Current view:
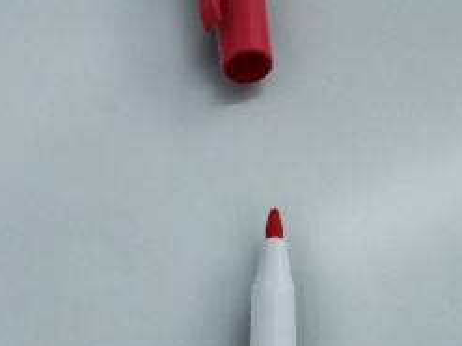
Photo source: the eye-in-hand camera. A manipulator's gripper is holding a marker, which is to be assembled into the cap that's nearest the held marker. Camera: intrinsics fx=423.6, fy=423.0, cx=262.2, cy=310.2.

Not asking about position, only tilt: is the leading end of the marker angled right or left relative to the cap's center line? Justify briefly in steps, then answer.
Leading end at (274, 208)
20 mm back along its center line: (273, 310)
If it were straight, that would be at (287, 310)
The difference has a component of 14.1 px left
At about 5.36 px/mm, that's 14.1 / 5.36 = 2.6 mm
Its tail end leans asin(2.6 / 20) = 7° that way, so its leading end points right
=> Right
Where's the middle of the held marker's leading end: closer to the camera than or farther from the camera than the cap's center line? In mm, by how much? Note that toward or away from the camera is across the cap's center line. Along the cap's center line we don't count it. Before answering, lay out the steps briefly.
Leading end at (274, 208), cap at (247, 67)
Gap along the axis ≈ 31.9 mm
Pushed straight in, it lands at (254, 57)
Its miss has a component of 9.1 px closer to the camera
Scale that way ≈ 3.36 px/mm
Offset = 9.1 / 3.36 = 2.7 mm
=> 2.7 mm closer
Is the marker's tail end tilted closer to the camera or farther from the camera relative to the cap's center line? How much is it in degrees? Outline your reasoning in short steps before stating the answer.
If it were straight, the marker would be seen about 70° from end-on
It's seen about 66° from end-on
Its tail end leans 70 - 66 = 4° closer to the camera, so its leading end points farther from the camera
=> 4 deg closer
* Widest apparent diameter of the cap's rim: 45 px
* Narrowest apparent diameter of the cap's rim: 30 px
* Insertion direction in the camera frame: [-0.12, -0.99, 0.11]
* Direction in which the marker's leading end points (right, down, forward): [0.01, -0.98, 0.18]
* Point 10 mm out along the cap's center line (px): (253, 112)
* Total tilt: 9 deg
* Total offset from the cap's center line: 3.2 mm
